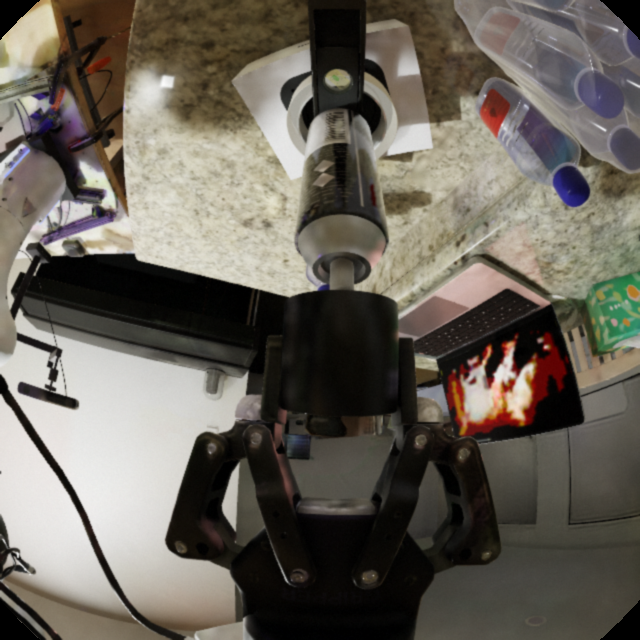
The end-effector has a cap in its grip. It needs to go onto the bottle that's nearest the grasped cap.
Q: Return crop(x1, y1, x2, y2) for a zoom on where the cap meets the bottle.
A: crop(250, 230, 430, 410)
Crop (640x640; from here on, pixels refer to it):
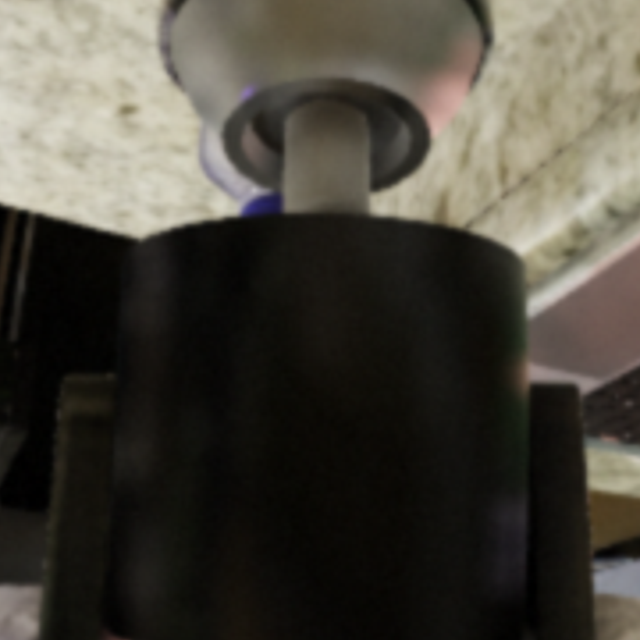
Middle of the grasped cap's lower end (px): (324, 272)
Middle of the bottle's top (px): (326, 227)
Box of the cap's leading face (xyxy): [123, 211, 526, 313]
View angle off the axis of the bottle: 59 degrees
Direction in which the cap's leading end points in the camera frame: [0.04, -0.98, 0.20]
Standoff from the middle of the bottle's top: 9.0 mm
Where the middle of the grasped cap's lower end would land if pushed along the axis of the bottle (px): (325, 212)
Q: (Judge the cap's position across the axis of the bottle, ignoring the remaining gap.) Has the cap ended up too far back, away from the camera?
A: No
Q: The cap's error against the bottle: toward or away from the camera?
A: Toward
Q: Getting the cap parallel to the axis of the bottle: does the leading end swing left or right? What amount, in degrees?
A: Left, 1 degree
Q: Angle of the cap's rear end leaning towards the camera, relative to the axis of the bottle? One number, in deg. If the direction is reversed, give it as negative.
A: -14
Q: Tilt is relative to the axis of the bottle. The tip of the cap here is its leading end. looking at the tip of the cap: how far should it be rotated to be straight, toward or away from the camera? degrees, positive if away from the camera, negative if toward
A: +14°
